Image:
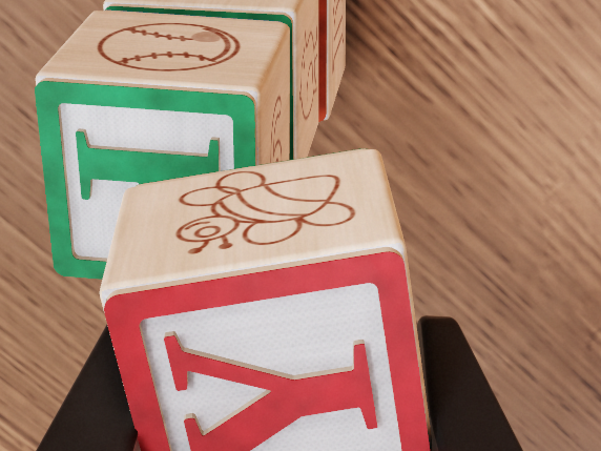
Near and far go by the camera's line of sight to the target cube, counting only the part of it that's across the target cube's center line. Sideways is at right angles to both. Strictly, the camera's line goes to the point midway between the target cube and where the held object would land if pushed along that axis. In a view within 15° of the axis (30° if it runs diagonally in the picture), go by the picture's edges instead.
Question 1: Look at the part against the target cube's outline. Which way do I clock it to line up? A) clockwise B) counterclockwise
A
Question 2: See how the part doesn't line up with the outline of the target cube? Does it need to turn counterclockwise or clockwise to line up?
clockwise
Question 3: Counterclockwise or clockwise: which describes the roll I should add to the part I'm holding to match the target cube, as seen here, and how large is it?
Clockwise, 10°.
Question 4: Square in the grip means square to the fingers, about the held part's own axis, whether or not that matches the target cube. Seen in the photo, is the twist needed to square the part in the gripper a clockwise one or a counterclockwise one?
It's a clockwise twist.
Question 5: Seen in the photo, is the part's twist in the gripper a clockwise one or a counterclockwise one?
It's a counterclockwise twist.
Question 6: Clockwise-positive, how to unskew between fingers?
+13°
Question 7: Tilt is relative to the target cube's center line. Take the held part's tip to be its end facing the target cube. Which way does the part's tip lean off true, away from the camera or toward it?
Away
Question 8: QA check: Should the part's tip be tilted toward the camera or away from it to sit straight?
The tip should be tilted 8° toward the camera.
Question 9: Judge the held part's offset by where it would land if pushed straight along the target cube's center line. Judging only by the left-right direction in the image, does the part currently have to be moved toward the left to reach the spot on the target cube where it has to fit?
Yes
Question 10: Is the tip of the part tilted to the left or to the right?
The tip is tilted to the left.
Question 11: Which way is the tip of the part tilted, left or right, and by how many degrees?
Left, 7 degrees
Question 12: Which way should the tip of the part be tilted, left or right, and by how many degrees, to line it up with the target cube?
Right, 7 degrees
